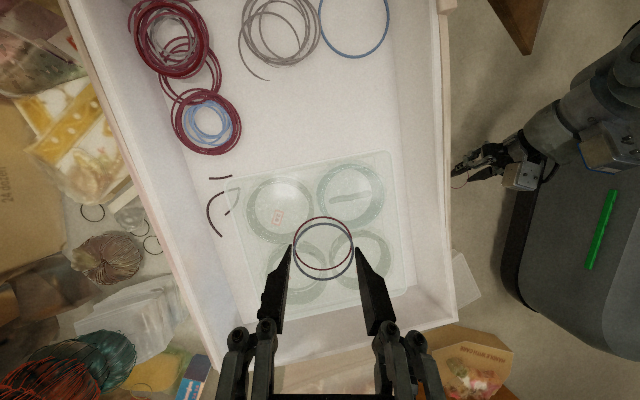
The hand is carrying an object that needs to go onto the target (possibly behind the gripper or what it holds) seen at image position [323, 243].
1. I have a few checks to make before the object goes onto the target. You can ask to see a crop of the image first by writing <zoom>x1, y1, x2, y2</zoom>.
<zoom>140, 40, 500, 400</zoom>
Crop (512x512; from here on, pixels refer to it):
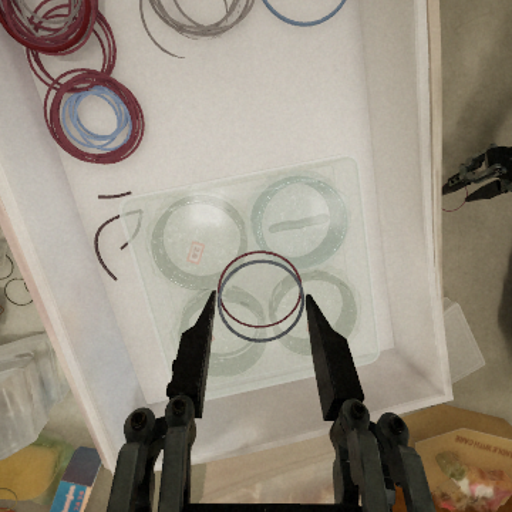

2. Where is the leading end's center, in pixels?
(261, 301)

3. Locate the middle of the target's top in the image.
(261, 288)

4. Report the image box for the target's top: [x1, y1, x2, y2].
[113, 151, 382, 408]

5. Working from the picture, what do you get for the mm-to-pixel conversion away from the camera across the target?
1.5

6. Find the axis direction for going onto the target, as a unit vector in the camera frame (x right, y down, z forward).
[-0.07, -0.20, 0.98]

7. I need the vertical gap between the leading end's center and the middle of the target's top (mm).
18.5

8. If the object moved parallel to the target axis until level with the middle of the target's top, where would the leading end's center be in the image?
(258, 288)

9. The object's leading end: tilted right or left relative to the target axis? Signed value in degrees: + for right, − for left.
1

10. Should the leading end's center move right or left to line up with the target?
Right

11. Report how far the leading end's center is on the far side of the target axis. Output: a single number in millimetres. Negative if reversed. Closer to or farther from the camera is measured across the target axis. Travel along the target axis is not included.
-0.8

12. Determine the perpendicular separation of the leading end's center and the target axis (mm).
1.7
